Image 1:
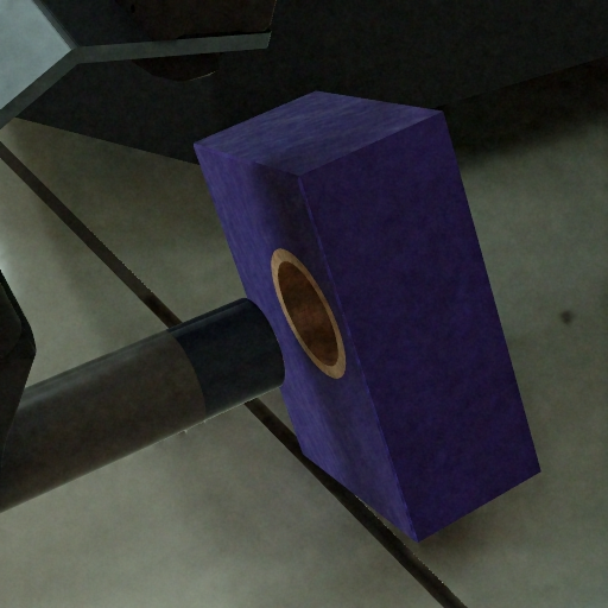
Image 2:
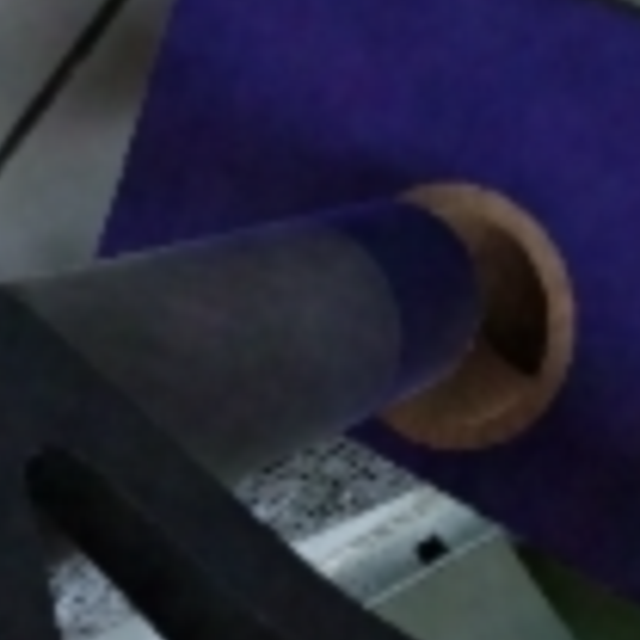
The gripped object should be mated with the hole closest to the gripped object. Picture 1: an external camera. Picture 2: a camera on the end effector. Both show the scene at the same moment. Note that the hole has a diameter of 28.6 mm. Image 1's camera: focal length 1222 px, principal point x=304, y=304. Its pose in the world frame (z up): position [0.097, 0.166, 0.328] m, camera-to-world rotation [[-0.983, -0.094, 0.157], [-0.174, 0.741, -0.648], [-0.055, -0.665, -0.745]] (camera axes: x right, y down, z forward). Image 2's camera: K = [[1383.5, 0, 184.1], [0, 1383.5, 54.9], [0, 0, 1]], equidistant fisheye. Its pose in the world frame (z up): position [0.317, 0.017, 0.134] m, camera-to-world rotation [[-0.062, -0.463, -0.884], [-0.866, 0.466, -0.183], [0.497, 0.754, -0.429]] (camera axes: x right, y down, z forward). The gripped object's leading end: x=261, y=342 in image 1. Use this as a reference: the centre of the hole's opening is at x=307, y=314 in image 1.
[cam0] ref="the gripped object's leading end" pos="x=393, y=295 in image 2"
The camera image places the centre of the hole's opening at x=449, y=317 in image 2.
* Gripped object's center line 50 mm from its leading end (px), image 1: x=75, y=423
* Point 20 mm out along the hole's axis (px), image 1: x=237, y=348
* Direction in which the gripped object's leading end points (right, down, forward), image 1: [0.86, -0.37, 0.37]
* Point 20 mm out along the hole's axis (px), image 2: x=372, y=337
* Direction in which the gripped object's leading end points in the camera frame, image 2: [0.58, -0.02, 0.82]
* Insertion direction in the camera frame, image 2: [0.62, 0.04, 0.79]
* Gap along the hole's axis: 12.6 mm
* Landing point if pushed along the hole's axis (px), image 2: x=440, y=285
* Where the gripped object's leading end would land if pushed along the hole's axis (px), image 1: x=304, y=320

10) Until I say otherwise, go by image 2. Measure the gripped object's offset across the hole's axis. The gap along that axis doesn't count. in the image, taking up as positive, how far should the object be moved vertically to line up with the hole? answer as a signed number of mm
-4.4 mm

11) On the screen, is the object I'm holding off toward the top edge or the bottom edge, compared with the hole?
top

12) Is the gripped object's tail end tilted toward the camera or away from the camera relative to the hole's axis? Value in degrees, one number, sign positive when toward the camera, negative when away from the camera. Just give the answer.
2

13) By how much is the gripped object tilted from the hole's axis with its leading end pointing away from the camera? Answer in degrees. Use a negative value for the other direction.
2

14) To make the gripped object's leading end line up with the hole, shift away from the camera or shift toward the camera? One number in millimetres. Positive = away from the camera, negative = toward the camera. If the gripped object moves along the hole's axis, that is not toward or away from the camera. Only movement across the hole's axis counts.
-0.1

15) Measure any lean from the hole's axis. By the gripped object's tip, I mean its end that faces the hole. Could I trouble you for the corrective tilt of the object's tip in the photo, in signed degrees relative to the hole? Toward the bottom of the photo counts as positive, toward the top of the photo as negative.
+4°

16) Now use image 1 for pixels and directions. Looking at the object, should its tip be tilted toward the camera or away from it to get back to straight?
toward

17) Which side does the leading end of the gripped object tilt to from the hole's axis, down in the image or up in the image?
Down
